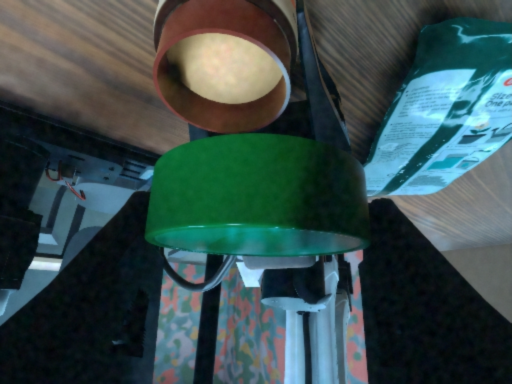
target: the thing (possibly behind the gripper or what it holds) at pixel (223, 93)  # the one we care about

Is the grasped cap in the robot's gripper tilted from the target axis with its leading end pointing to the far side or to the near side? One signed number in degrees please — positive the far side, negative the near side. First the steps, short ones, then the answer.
Leading end at [258, 186]
20 mm back along its center line: [257, 245]
If it were straight, that would be at [257, 245]
The difference has a component of 0.9 px to the far side
At about 0.71 px/mm, that's 0.9 / 0.71 = 1.3 mm
Its back end leans asin(1.3 / 20) = 4° that way, so its leading end points to the near side
Final answer: -4

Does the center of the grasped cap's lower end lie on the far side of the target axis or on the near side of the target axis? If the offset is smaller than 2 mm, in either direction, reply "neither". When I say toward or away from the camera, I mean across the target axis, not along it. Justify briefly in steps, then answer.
Leading end at [258, 186], target at [223, 93]
Gap along the axis ≈ 47.9 mm
Pushed straight on, it lands at [261, 81]
Its miss has a component of 16.0 px to the near side
Scale that way ≈ 1.78 px/mm
Offset = 16.0 / 1.78 = 9.0 mm
Final answer: Near side

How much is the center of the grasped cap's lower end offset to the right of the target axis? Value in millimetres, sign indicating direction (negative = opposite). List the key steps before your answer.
Leading end at [258, 186], target at [223, 93]
Gap along the axis ≈ 47.9 mm
Pushed straight on, it lands at [261, 81]
Its miss has a component of 37.3 px right
Scale that way ≈ 2.34 px/mm
Offset = 37.3 / 2.34 = 15.9 mm
Final answer: 15.9
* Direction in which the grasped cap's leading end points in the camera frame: [0.02, -0.94, 0.33]
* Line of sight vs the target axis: 47 degrees
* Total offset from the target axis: 18.3 mm
